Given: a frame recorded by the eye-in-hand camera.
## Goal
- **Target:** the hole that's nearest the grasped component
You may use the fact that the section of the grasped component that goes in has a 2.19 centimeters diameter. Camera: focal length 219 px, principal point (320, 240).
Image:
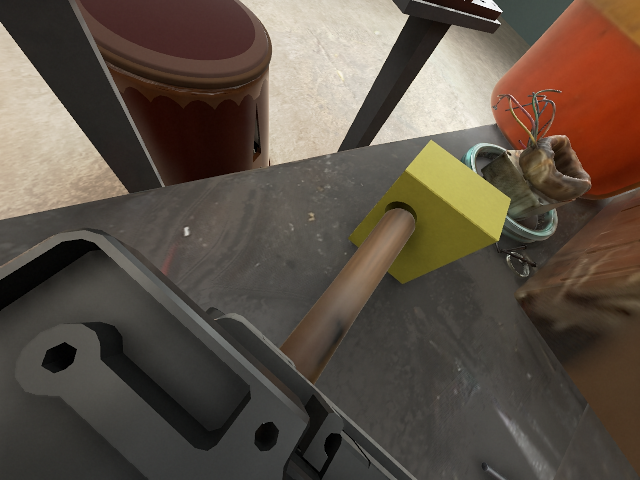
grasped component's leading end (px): (402, 218)
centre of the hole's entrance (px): (400, 215)
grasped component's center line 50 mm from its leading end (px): (364, 270)
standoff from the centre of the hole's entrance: 1.2 mm
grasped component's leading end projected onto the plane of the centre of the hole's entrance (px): (402, 217)
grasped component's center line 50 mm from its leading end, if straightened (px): (366, 268)
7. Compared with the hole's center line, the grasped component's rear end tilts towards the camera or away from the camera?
away
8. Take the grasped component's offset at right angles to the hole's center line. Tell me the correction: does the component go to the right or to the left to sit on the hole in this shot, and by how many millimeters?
To the left, 2.2 millimeters
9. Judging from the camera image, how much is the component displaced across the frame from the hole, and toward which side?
2.2 mm toward the right
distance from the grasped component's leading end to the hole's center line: 2.2 mm
